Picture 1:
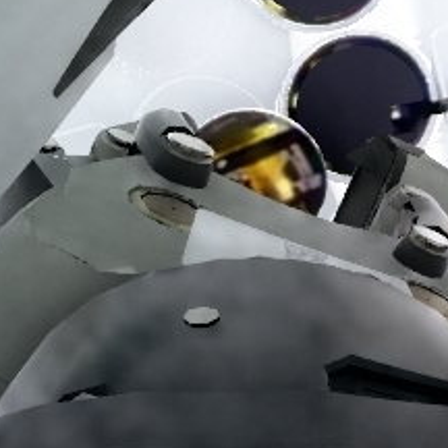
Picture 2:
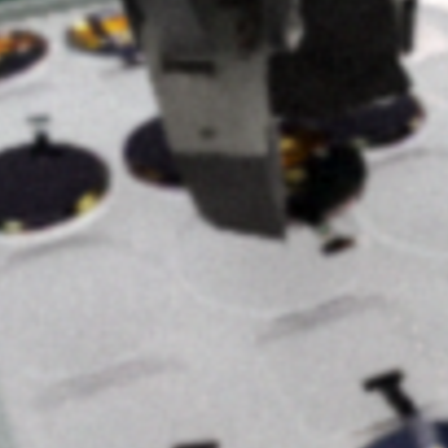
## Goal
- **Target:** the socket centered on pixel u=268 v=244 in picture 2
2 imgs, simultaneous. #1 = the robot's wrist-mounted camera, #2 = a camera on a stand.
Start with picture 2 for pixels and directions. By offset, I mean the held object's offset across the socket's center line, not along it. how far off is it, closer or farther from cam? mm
farther, 17.2 mm
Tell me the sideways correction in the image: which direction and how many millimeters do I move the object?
Left, 3.3 mm
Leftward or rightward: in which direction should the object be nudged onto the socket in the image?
Leftward
